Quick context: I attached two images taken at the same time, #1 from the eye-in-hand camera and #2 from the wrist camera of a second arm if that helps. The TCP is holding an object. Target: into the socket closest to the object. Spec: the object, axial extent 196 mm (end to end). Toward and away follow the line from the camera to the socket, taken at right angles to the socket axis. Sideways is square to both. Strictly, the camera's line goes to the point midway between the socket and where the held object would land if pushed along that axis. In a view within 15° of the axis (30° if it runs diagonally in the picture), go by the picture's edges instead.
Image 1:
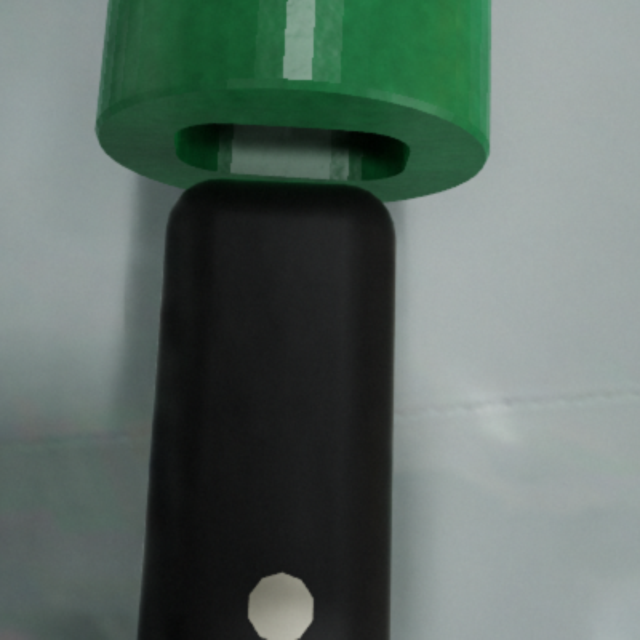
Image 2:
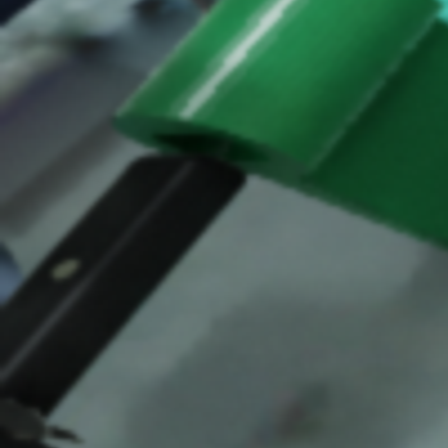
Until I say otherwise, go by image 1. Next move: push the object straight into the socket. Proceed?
Yes. It's lined up and straight, so slide it straight in.
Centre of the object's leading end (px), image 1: (282, 190)
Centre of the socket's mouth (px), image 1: (291, 153)
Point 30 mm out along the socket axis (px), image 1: (267, 566)
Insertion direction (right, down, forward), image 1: [0.06, -0.93, 0.37]
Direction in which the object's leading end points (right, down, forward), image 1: [0.05, -0.92, 0.38]
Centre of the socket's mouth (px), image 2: (212, 148)
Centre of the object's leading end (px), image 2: (200, 159)
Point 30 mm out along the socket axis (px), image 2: (107, 269)
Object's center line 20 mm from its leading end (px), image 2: (130, 239)
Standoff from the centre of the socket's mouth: 0.30 cm
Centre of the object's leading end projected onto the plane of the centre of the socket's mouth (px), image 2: (210, 148)
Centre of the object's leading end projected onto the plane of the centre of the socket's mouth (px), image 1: (284, 153)
